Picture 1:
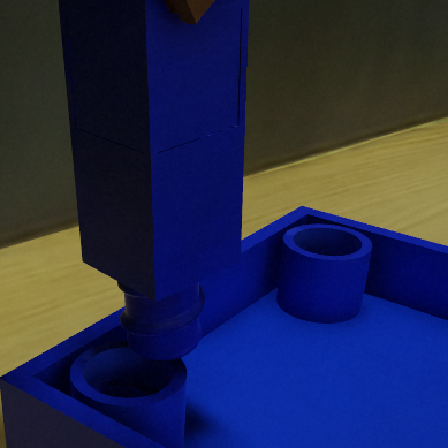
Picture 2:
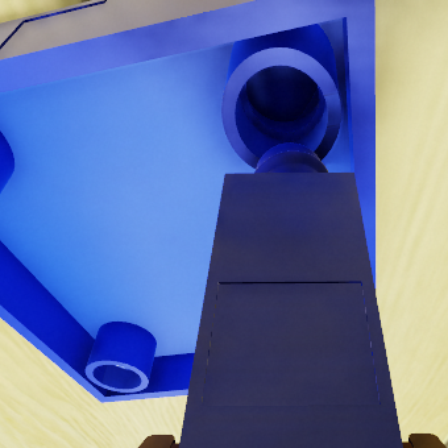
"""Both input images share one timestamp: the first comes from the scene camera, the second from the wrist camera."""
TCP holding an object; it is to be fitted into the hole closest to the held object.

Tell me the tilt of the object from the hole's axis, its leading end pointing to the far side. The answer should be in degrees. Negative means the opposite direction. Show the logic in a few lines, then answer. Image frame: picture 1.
Leading end at [163, 341]
50 mm back along its center line: [158, 170]
If it were straight, that would be at [168, 168]
The difference has a component of 2.1 px to the near side
At about 1.38 px/mm, that's 2.1 / 1.38 = 1.5 mm
Its back end leans asin(1.5 / 50) = 2° that way, so its leading end points to the far side
Answer: +2
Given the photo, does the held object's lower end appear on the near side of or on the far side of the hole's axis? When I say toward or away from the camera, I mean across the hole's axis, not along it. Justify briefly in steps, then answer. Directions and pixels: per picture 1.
Picture 1: leading end at [163, 341], hole at [128, 371]
Picture 2: leading end at [289, 177], hole at [281, 119]
Let g be the gap along the axis, d the offset away from picture 1's camera, and s the offset to the right in picture 1
s ≈ 9.6 mm
In picture 1 it looks 8.4 mm out along the axis: 0.83 g + 0.56 d - 0.02 s = 8.4
In picture 2 it looks 2.8 mm across the axis (right is positive): 0.79 d - 0.61 s = 2.8
Solving: g = 3.0 mm, d = 11.0 mm
Answer: Far side
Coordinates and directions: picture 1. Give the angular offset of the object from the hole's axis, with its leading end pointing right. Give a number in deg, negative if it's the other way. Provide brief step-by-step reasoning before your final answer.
Leading end at [163, 341]
50 mm back along its center line: [158, 170]
If it were straight, that would be at [168, 168]
The difference has a component of 9.8 px left
At about 4.08 px/mm, that's 9.8 / 4.08 = 2.4 mm
Its back end leans asin(2.4 / 50) = 3° that way, so its leading end points right
Answer: +3
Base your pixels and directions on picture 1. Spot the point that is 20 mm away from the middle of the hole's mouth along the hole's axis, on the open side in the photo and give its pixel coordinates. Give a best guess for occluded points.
[128, 306]
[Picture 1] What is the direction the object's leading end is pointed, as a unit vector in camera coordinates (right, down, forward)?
[0.05, 0.84, 0.55]
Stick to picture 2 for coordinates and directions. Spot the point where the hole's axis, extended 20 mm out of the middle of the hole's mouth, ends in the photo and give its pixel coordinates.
[280, 162]
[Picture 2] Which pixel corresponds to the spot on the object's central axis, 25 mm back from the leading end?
[289, 229]
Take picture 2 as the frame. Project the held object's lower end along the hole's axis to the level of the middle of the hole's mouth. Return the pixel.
[289, 172]
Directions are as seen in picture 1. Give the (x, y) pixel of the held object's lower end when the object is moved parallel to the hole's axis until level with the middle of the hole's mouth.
[163, 350]
